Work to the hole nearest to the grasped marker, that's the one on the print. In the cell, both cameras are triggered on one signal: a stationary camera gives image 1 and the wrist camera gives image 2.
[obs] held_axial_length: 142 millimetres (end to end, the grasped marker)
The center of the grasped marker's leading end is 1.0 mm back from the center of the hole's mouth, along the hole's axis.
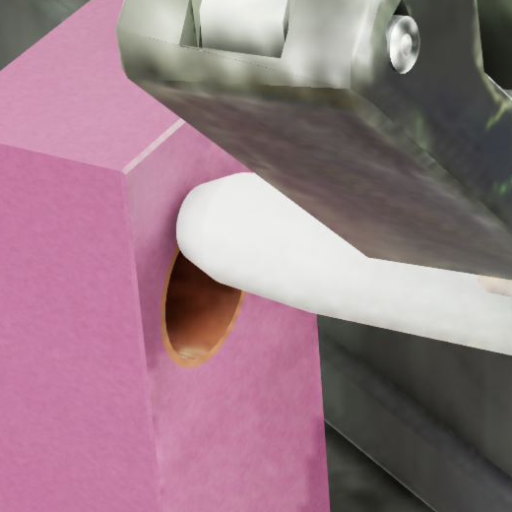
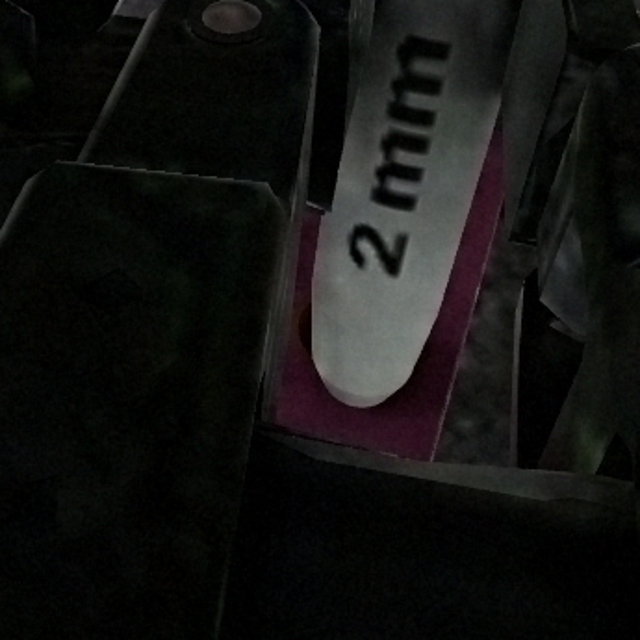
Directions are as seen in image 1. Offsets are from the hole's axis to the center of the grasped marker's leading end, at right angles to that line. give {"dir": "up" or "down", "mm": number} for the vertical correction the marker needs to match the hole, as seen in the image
{"dir": "down", "mm": 8}

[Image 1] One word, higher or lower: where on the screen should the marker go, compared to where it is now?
lower

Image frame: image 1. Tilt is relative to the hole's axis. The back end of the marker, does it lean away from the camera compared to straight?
No

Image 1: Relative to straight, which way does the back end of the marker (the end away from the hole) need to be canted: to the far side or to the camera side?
Far side

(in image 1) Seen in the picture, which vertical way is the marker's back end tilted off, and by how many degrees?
Up, 3°

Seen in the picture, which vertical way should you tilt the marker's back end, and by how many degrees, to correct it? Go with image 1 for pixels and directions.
Down, 3°

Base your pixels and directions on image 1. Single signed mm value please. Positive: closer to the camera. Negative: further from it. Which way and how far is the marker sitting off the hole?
9

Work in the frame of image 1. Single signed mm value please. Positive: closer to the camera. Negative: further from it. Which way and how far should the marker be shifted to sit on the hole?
-9
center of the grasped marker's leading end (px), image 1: (195, 221)
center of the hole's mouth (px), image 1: (206, 285)
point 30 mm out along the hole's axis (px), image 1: (398, 333)
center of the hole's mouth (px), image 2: (361, 332)
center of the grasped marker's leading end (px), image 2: (357, 381)
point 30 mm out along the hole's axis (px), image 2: (386, 186)
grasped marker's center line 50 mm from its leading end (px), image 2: (407, 122)
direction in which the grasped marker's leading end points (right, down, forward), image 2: [-0.11, 0.80, 0.59]
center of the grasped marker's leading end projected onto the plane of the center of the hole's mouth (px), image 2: (356, 386)
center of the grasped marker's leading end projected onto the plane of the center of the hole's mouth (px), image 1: (189, 219)

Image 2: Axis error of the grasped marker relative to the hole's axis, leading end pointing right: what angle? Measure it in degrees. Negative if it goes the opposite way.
-1

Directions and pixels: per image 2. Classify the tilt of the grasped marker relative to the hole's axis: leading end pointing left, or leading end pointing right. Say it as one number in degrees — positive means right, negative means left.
-1

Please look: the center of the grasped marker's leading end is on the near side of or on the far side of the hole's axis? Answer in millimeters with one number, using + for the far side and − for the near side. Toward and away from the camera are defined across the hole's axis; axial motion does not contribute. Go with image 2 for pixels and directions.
-12

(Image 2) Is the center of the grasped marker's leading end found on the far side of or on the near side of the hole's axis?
near side

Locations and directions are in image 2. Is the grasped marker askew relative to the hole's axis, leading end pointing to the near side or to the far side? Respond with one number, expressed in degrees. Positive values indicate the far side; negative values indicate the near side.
5
